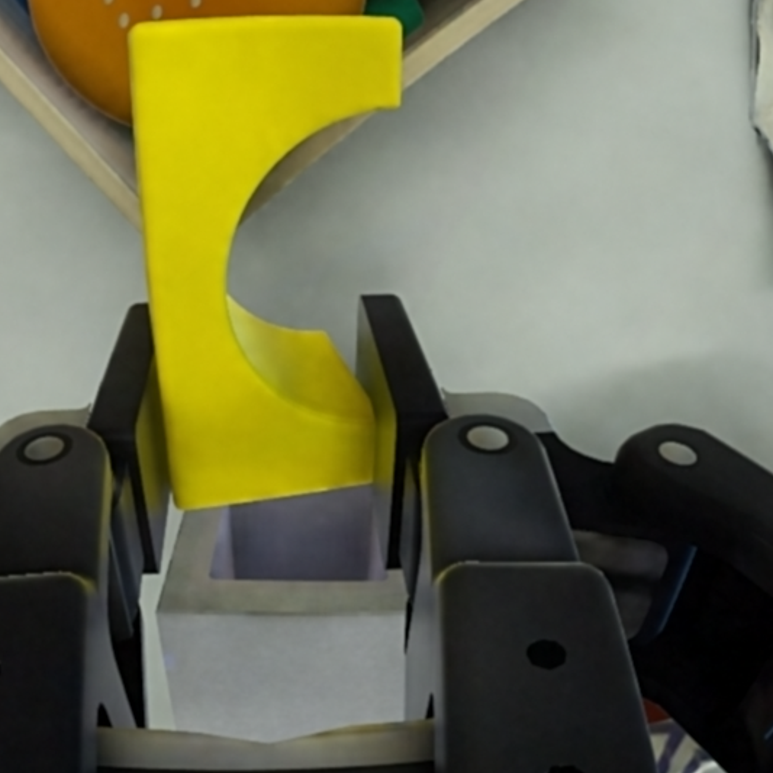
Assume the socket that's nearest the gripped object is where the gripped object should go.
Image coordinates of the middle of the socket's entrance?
(299, 527)
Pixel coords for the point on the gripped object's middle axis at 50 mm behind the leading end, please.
(246, 95)
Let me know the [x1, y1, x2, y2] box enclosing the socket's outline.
[208, 483, 388, 580]
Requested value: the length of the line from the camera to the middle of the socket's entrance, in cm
13.3 cm
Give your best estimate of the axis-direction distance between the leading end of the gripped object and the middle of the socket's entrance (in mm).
28 mm
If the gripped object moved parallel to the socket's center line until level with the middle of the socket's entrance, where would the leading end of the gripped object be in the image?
(264, 583)
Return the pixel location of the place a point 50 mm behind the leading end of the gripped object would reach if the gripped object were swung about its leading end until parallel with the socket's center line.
(248, 93)
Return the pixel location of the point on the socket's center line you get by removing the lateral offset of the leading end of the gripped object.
(298, 394)
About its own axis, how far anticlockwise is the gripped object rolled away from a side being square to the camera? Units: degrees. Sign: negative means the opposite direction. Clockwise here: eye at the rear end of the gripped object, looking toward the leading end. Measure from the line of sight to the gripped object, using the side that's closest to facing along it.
10
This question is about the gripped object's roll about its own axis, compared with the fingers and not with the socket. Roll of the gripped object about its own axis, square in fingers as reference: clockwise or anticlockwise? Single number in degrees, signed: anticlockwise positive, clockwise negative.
11
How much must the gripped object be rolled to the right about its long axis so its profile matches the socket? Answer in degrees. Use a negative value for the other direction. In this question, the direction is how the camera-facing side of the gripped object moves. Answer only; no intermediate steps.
-15
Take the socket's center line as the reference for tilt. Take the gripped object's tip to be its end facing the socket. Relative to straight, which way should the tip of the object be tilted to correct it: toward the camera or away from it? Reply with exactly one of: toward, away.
toward
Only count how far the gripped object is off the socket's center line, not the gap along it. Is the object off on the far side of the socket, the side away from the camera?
No
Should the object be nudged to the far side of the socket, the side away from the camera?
Yes
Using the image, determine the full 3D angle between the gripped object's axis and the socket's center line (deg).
6 degrees
